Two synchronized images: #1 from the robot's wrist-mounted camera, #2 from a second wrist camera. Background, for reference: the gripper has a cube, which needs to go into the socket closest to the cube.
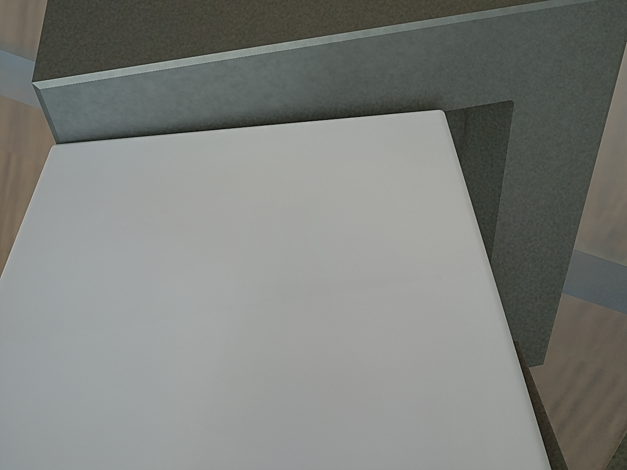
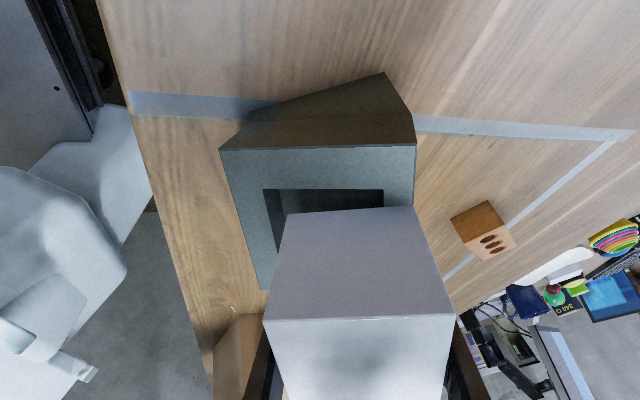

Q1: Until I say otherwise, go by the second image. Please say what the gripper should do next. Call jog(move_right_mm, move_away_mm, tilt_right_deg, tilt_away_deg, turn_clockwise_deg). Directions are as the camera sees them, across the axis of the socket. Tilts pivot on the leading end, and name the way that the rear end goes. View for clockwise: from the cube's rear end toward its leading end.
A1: jog(-17.3, -4.2, -8, 1, 1)
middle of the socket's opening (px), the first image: (345, 257)
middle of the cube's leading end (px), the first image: (270, 262)
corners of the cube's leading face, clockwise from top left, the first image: (50, 142), (444, 107), (432, 351), (146, 373)
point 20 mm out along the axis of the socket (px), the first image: (368, 330)
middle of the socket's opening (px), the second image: (326, 237)
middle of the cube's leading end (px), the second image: (352, 255)
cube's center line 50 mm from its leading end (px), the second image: (358, 335)
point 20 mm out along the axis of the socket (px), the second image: (319, 261)
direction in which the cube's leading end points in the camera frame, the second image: [0.05, -0.54, 0.84]
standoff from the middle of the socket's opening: 0.0055 m
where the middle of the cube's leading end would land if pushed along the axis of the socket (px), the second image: (353, 249)
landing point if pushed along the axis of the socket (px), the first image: (266, 243)

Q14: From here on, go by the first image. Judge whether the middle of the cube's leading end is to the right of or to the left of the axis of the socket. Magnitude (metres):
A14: left, 0.0151 m

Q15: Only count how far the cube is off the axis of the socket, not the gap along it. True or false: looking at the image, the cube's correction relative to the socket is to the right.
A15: True

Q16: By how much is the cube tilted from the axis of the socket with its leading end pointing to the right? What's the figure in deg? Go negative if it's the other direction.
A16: 8.3
